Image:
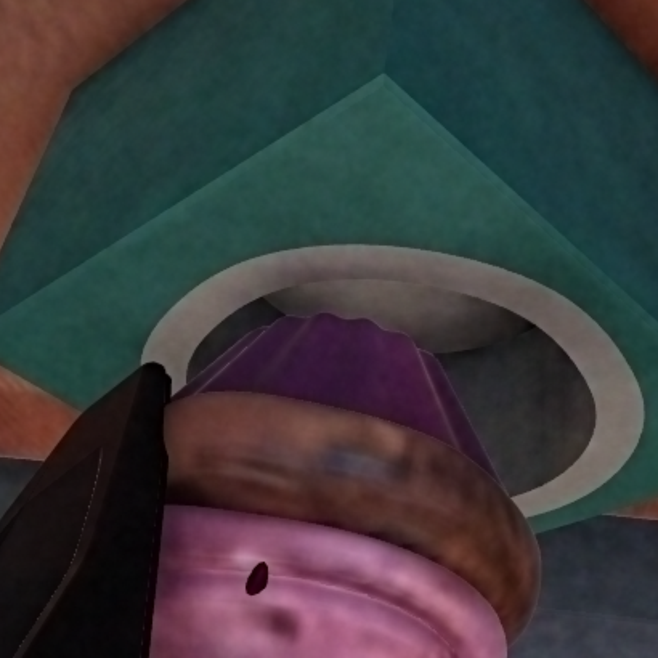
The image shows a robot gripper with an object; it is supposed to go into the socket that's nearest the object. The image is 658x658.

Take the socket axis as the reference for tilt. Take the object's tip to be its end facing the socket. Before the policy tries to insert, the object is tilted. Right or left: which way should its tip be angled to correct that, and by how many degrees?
Left, 3 degrees
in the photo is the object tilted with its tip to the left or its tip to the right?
right
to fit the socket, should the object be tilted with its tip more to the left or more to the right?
left
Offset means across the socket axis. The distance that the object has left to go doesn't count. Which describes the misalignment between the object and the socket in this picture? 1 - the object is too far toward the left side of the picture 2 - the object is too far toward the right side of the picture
1
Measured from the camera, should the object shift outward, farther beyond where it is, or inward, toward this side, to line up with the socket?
Outward
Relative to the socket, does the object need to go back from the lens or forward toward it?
Back from the lens, 13.6 mm.
